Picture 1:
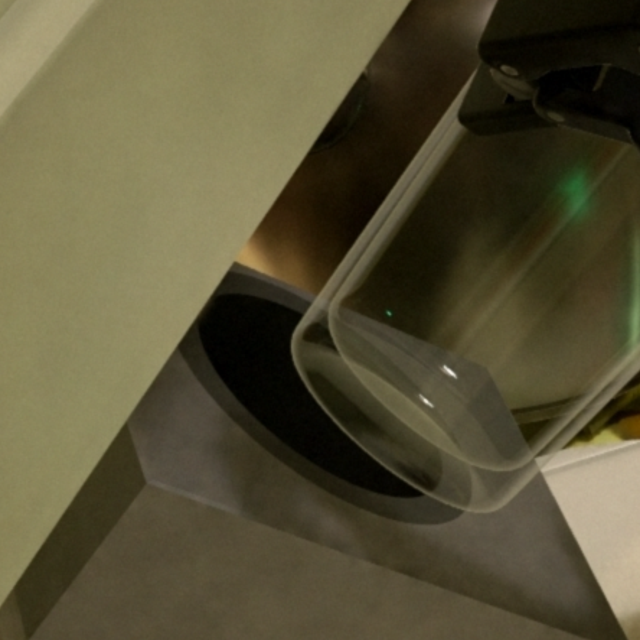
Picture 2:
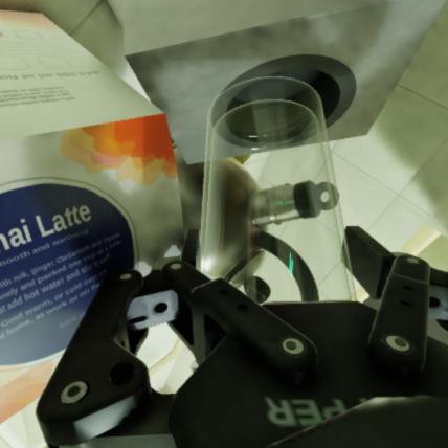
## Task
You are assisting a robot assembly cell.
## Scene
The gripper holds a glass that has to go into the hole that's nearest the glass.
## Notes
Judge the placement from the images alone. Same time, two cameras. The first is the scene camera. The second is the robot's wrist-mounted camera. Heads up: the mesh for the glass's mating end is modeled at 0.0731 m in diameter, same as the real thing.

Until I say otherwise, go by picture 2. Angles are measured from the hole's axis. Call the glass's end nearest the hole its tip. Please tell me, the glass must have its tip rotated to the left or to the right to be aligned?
To the left.
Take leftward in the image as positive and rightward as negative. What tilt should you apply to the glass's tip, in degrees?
5°
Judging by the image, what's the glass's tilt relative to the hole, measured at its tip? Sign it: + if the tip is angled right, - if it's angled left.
5°
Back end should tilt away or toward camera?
toward
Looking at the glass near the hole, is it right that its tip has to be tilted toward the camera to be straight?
No
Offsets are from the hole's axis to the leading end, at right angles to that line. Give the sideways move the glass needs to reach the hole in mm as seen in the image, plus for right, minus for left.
+11 mm
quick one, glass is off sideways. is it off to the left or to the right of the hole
to the left
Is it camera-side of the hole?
Yes.
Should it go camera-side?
No.
